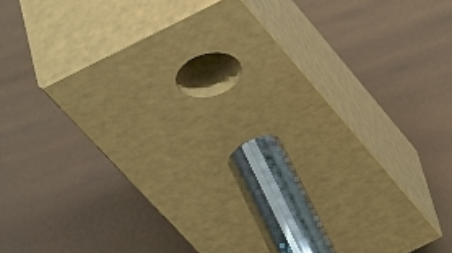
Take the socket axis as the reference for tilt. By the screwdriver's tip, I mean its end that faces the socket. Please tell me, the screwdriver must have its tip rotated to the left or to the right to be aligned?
To the right.
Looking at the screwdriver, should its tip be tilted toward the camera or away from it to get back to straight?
away
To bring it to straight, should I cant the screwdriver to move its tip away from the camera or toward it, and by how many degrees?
Tip away from the camera, 10.0°
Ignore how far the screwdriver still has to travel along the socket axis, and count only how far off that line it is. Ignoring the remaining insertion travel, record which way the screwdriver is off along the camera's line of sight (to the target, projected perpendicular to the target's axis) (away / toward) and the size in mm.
Toward, 1.7 mm
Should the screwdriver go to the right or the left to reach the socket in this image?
The left
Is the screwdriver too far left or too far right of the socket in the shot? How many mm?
Right, 3.5 mm
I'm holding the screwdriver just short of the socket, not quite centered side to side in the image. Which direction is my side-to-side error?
Rightward.
